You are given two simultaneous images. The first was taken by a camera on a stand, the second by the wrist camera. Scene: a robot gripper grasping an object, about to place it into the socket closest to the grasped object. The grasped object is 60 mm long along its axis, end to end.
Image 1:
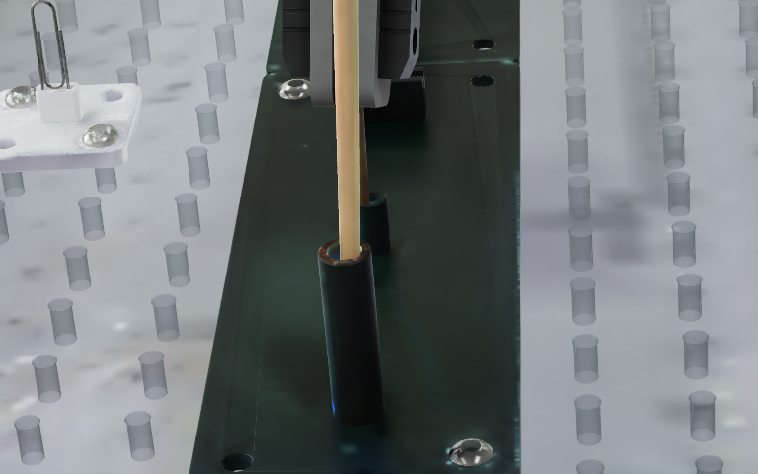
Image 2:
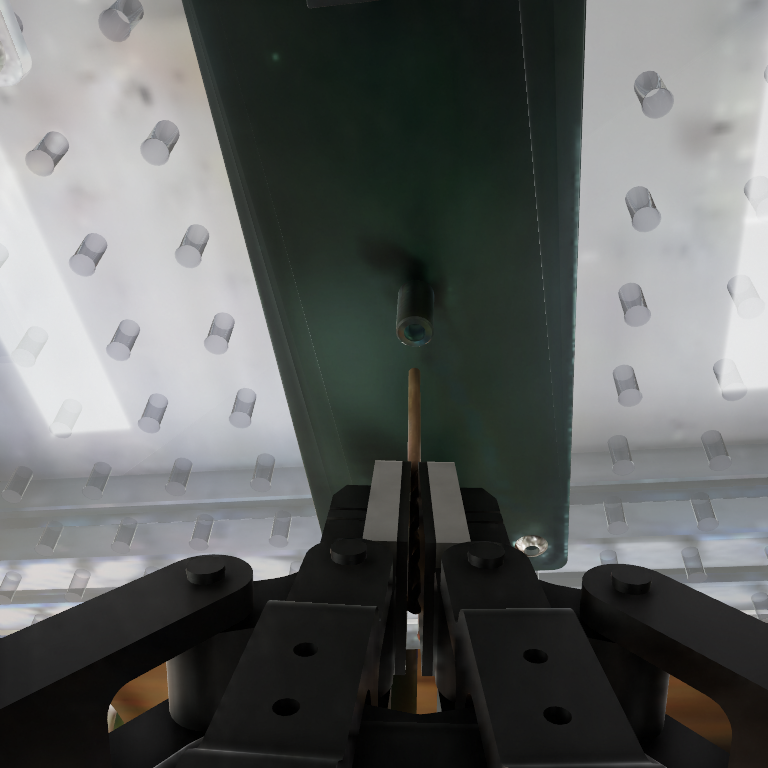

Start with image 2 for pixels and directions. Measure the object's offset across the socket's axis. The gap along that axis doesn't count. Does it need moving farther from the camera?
No.
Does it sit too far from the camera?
Yes.
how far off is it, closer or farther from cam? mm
farther, 8.1 mm
